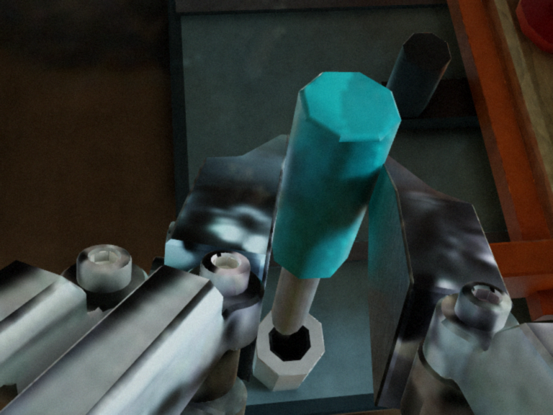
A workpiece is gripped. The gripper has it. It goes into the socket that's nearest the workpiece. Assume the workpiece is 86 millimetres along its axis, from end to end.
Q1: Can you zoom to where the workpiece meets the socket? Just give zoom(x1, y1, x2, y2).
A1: zoom(210, 240, 350, 380)
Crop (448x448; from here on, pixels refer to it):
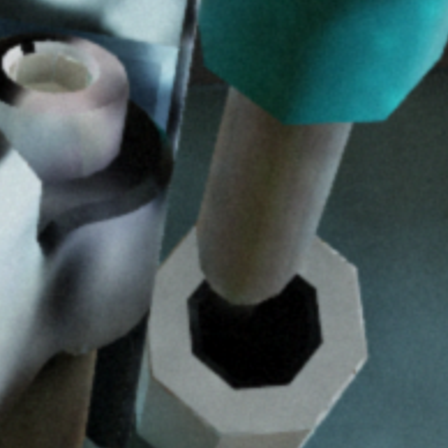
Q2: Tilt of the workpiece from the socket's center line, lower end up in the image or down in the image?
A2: down
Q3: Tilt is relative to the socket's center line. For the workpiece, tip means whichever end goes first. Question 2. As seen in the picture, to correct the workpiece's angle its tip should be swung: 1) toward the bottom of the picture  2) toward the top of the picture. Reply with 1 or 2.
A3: 2
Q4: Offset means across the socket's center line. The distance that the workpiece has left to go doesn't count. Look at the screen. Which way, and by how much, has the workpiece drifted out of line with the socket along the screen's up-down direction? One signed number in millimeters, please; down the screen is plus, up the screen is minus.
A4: +2.0 mm
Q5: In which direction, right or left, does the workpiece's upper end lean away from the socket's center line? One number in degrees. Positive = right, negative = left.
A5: 3
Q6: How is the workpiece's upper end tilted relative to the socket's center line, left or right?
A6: right
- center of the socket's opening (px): [254, 321]
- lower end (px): [240, 278]
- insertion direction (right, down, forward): [-0.07, 0.40, 0.91]
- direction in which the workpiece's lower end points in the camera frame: [-0.12, 0.60, 0.79]
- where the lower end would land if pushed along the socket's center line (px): [218, 340]
